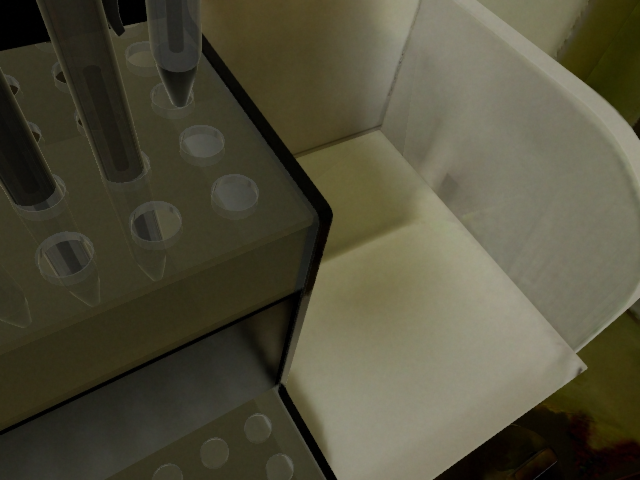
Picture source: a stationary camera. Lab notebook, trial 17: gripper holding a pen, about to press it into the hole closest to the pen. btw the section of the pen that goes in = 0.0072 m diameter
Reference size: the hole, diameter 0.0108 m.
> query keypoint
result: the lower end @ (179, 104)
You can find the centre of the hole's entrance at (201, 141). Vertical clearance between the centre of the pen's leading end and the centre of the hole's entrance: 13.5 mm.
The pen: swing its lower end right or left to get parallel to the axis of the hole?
Right

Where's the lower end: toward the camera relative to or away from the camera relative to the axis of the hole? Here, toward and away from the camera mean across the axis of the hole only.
Toward

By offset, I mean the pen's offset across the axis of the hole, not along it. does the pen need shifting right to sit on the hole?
yes

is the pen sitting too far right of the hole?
no

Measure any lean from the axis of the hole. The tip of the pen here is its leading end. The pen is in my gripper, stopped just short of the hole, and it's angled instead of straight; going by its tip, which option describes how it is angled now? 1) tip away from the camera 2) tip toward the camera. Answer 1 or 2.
1

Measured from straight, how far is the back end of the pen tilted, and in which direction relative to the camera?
7°, toward the camera

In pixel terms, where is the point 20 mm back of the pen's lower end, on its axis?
(175, 36)

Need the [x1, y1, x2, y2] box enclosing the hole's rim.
[180, 126, 222, 156]

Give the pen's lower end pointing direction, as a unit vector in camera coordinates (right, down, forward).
[-0.19, 0.47, 0.86]

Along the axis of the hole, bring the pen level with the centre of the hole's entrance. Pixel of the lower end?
(183, 144)

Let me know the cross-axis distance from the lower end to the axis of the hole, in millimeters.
5 mm
